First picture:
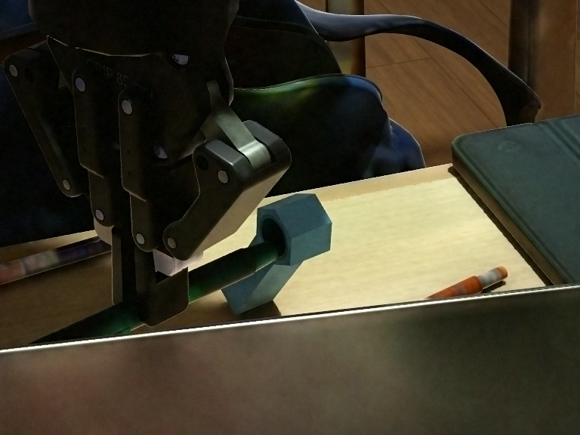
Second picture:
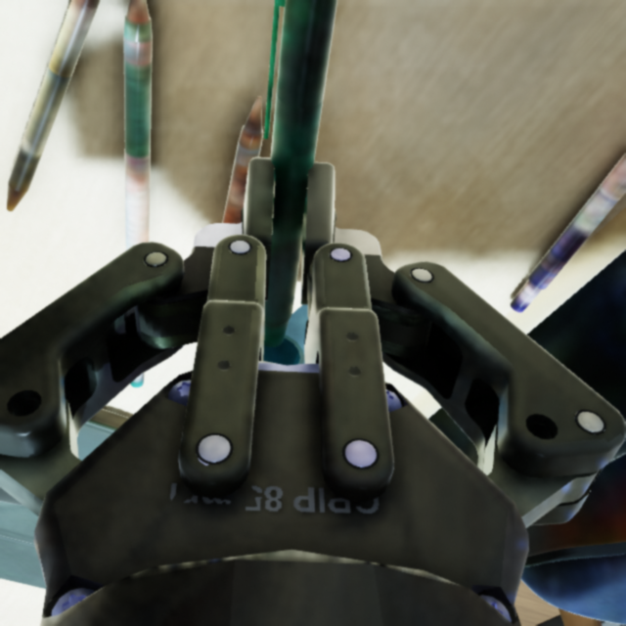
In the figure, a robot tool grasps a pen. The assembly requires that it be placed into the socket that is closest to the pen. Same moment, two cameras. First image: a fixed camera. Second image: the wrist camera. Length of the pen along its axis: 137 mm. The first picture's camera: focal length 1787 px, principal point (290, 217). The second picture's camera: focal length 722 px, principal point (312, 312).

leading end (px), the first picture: (270, 250)
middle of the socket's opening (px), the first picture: (273, 237)
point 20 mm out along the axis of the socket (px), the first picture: (233, 252)
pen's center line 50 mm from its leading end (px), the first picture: (180, 291)
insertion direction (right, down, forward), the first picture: [0.81, -0.31, 0.50]
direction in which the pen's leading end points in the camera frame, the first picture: [0.71, -0.31, 0.63]
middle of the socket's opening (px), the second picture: (276, 353)
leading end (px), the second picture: (271, 337)
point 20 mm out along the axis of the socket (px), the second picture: (290, 314)
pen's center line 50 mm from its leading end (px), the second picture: (284, 231)
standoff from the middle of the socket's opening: 4 mm
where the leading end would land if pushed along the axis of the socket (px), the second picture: (269, 344)
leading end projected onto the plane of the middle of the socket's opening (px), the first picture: (277, 247)
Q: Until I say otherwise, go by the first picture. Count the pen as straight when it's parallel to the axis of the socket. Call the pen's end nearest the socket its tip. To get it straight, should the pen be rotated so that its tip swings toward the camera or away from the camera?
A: Toward the camera
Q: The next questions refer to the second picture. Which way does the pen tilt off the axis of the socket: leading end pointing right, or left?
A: right
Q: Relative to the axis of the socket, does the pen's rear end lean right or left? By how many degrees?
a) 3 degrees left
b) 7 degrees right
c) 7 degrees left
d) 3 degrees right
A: c
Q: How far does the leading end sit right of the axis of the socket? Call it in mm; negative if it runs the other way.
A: -4
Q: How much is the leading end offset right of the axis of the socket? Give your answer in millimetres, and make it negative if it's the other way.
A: -4
